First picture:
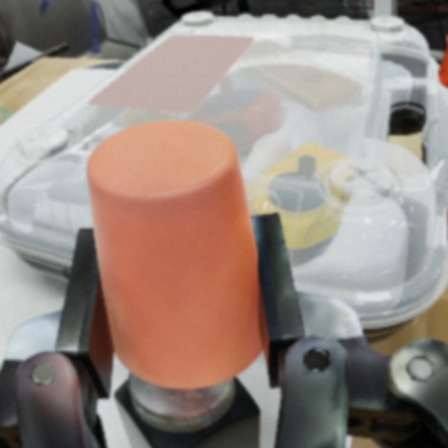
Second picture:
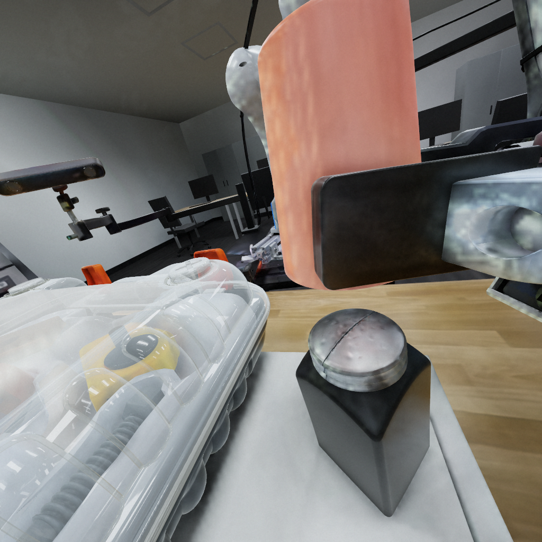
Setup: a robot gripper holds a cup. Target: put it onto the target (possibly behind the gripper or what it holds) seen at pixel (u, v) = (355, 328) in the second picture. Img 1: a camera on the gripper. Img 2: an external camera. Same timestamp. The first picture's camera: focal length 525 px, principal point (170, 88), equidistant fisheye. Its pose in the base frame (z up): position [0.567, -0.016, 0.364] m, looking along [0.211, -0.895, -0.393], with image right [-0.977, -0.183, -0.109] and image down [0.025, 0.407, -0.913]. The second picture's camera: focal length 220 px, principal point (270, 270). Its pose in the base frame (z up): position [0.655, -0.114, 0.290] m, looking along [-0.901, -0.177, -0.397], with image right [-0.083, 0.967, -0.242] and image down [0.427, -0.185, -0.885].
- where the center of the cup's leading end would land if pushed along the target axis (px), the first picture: (196, 378)
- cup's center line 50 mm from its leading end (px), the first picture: (161, 160)
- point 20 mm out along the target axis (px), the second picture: (349, 275)
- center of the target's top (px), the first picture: (178, 374)
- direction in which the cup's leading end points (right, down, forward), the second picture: [0.25, 0.87, 0.42]
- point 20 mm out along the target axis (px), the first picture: (171, 331)
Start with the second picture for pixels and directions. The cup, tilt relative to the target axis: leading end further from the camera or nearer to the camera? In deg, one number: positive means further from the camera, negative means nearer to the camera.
1
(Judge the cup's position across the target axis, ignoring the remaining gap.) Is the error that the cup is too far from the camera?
Yes
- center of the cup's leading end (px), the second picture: (348, 256)
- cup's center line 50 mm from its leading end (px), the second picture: (325, 46)
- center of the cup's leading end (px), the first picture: (189, 326)
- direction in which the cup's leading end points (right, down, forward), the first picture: [0.13, 0.91, 0.39]
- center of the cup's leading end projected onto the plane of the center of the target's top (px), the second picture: (355, 317)
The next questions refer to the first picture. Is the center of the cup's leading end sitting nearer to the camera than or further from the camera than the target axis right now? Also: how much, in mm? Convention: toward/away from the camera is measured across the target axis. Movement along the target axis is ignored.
nearer, 3 mm
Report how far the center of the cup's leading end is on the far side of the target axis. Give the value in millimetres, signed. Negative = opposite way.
-3
